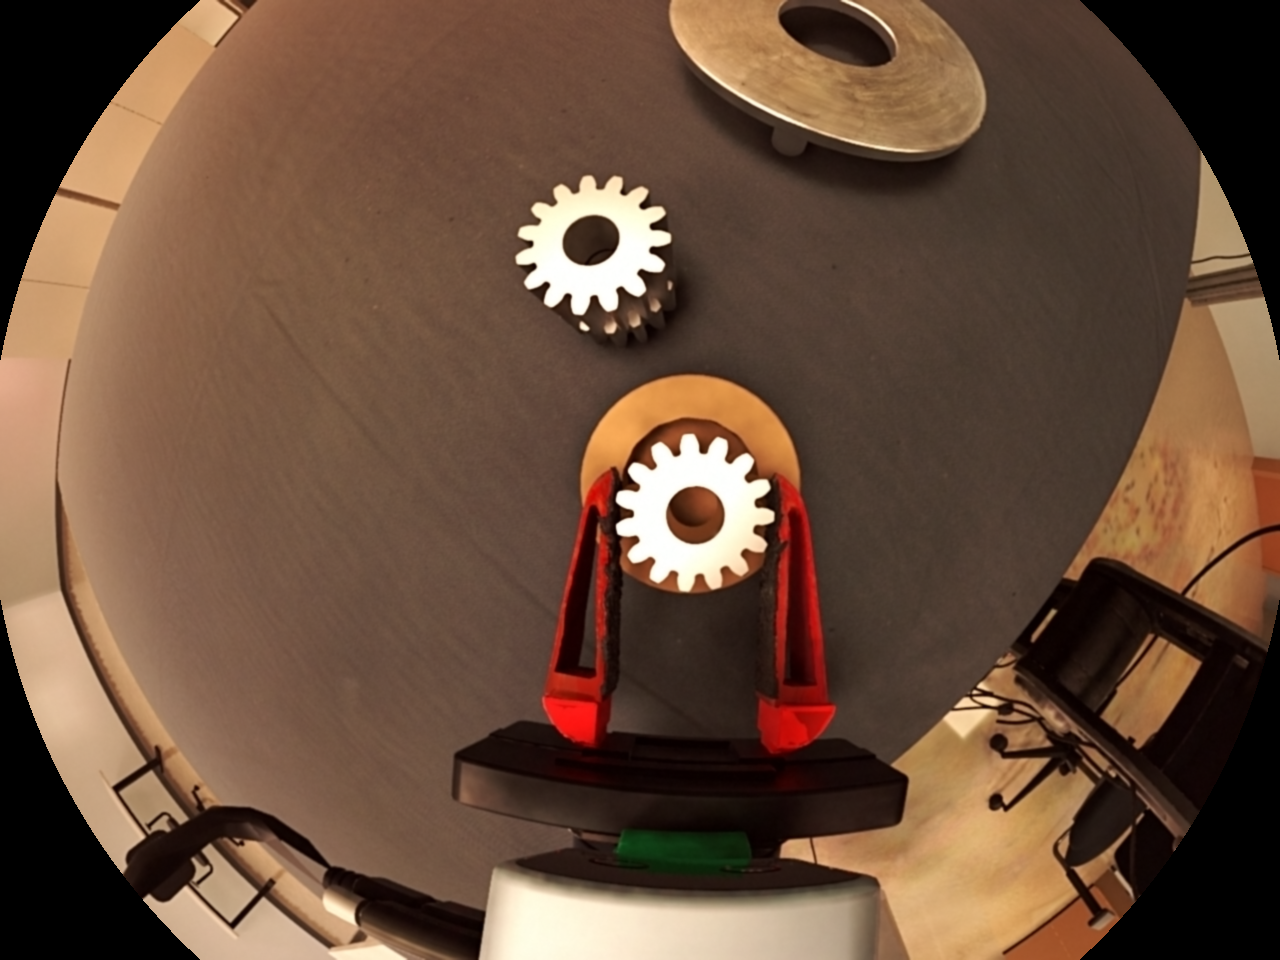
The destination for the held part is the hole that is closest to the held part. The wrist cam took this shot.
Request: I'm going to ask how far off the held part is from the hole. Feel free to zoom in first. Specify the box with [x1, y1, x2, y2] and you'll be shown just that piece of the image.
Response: [570, 310, 880, 620]
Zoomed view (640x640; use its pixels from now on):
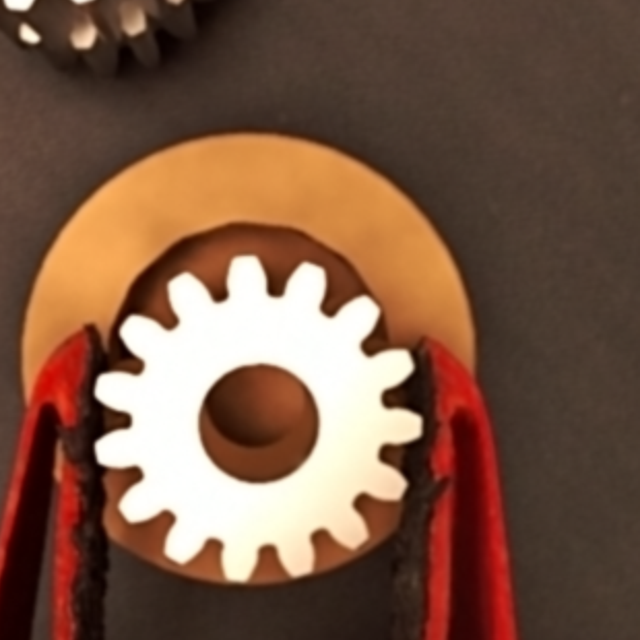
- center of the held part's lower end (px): (254, 398)
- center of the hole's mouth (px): (249, 366)
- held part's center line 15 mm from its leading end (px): (256, 412)
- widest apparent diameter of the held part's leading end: 274 px
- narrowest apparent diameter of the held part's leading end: 270 px
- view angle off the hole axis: 8°
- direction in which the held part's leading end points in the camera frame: [0.10, -0.08, 0.99]
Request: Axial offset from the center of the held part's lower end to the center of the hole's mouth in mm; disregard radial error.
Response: Unclear when looking along the axis: roughly 0 to 12 mm. A look from the side would settle it.
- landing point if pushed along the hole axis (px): (254, 395)
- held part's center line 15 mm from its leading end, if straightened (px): (256, 416)
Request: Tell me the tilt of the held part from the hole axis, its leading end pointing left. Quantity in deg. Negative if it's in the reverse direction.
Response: 0
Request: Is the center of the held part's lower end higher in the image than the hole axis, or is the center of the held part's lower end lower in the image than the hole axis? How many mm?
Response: 4.5 mm lower
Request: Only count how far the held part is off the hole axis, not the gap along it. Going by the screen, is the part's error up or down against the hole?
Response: The error is down on the screen.
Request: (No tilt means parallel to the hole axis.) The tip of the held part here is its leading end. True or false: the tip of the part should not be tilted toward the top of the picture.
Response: False
